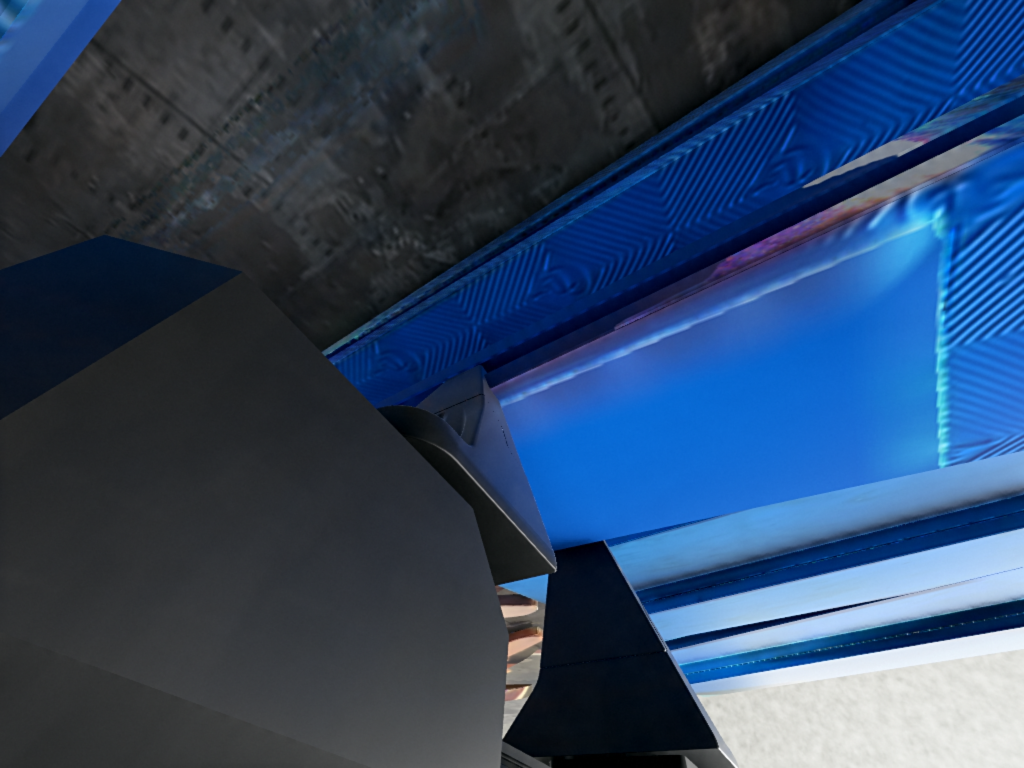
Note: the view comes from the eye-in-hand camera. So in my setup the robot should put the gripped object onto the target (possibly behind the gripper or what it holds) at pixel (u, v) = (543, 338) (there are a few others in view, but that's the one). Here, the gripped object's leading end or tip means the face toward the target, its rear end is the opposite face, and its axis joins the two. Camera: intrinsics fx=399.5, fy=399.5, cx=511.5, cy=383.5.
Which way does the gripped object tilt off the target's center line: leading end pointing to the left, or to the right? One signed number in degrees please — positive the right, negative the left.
5.2

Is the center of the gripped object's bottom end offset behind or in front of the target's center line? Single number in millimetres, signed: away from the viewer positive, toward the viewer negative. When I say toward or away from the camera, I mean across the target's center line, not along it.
20.2

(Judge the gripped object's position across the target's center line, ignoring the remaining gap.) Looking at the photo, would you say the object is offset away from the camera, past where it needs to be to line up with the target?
Yes

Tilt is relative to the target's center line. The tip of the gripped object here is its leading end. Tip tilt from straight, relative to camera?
5.0° away from the camera.

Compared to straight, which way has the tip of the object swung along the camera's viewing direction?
Away from the camera
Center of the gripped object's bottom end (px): (493, 431)
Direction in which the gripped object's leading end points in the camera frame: [0.07, -0.61, 0.79]
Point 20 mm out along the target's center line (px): (548, 375)
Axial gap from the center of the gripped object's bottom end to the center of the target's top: 24.9 mm
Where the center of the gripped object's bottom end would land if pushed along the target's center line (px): (493, 383)
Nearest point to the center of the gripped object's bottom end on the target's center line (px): (550, 385)
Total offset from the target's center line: 28.2 mm
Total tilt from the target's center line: 7.2°
